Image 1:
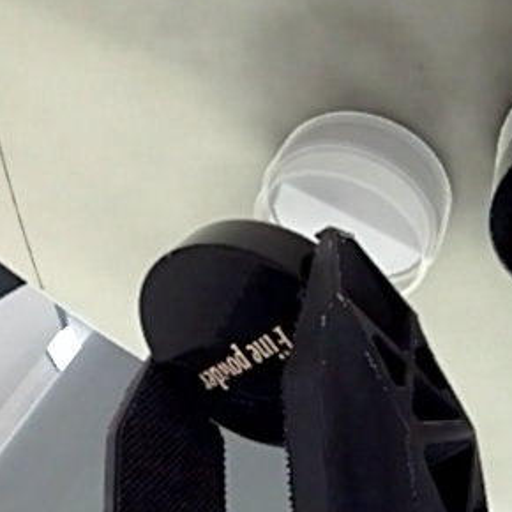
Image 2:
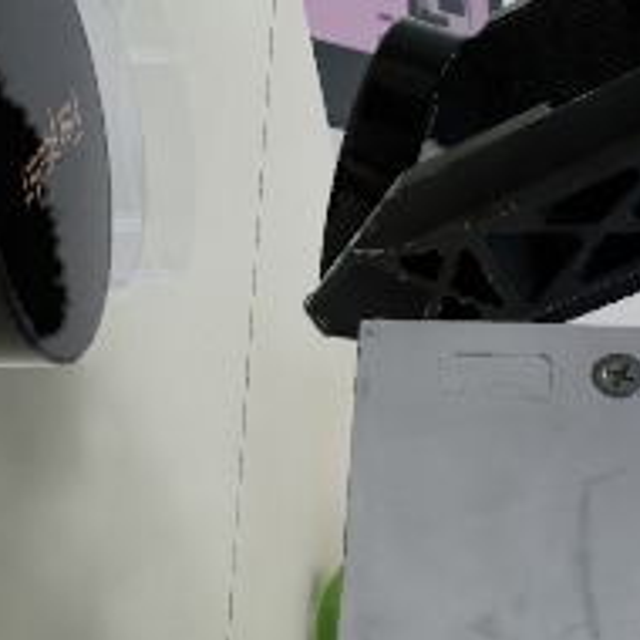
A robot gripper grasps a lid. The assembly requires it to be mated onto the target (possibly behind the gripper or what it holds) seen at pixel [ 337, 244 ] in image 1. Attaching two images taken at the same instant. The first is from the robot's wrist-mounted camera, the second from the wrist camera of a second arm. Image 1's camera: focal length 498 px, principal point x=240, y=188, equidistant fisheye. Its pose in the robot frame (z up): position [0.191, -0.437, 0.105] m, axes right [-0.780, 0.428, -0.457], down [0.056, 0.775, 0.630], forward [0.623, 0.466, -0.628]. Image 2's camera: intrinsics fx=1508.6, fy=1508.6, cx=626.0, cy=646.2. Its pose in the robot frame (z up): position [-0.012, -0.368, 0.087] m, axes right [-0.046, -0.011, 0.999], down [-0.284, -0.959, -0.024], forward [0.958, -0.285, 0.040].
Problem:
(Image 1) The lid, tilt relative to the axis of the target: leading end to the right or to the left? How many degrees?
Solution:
right, 6°
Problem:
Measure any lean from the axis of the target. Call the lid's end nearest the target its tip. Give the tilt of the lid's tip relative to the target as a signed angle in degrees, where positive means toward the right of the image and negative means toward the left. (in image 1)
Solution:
+6°
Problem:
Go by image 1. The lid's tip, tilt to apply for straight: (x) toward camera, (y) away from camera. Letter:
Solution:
x
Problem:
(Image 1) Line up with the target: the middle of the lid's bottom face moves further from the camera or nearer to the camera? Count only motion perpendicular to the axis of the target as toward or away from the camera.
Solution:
further
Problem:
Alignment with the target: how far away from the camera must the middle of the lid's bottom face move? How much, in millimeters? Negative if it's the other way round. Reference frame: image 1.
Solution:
+4.8
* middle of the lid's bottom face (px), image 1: x=267, y=328
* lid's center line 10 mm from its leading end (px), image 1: x=245, y=357
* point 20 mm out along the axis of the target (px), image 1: x=307, y=303
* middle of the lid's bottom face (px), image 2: x=370, y=179
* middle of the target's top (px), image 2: x=163, y=136
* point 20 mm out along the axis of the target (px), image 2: x=287, y=135
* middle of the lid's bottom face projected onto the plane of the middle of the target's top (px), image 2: x=169, y=182
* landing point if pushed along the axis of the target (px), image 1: x=323, y=224
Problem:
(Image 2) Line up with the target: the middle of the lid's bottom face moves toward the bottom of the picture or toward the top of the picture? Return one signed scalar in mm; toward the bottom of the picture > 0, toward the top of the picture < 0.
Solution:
-7.1
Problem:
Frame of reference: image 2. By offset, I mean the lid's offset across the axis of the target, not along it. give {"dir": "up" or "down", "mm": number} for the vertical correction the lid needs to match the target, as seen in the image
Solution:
{"dir": "up", "mm": 7.1}
